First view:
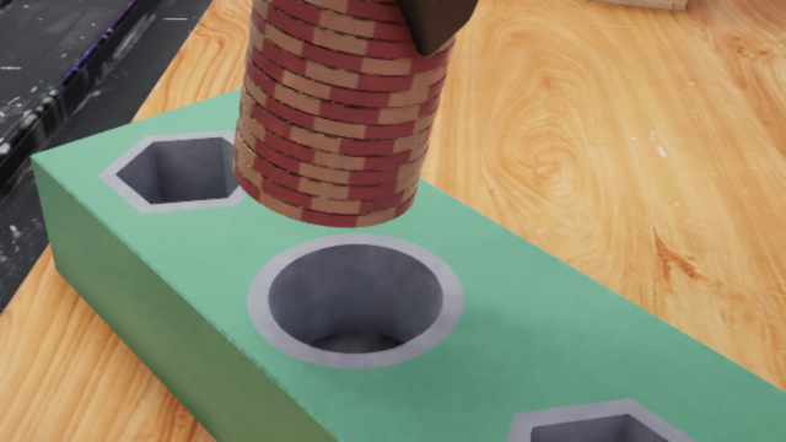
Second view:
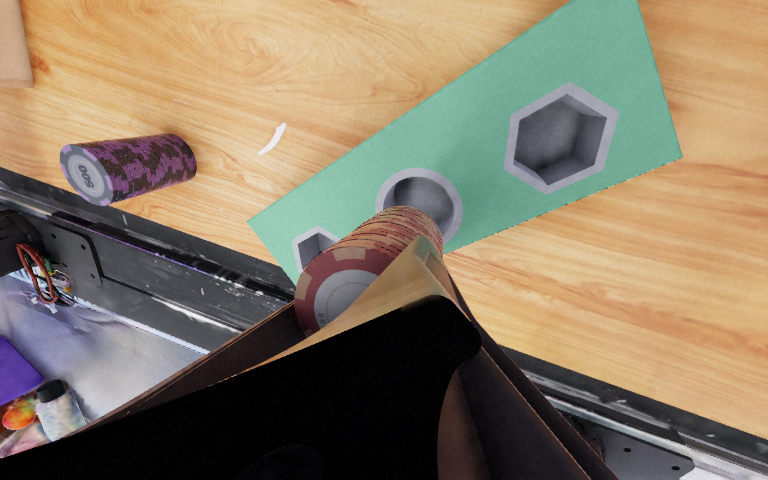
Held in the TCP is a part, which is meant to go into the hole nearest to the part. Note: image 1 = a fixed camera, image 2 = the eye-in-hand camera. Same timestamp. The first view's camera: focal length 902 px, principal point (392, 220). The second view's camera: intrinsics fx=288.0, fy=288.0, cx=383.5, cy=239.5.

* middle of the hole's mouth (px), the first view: (356, 294)
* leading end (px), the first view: (325, 176)
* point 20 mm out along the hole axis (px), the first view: (356, 222)
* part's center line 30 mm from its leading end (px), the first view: (349, 45)
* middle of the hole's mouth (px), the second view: (417, 212)
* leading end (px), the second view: (402, 245)
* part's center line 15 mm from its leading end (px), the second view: (396, 255)
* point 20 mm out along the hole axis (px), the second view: (411, 225)
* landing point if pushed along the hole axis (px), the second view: (412, 222)
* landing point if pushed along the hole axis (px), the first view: (327, 290)

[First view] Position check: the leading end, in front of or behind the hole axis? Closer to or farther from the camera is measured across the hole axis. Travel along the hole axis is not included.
behind

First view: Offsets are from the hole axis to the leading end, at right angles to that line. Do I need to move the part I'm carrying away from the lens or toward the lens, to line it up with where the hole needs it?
I need to move it toward the lens.

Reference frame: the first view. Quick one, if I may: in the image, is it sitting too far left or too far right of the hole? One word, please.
left

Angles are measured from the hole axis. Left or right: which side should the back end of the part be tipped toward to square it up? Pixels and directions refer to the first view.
Left

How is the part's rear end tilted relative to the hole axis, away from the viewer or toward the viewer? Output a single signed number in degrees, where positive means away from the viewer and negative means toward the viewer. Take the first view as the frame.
1

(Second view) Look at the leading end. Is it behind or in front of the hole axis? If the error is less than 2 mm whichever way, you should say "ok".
behind
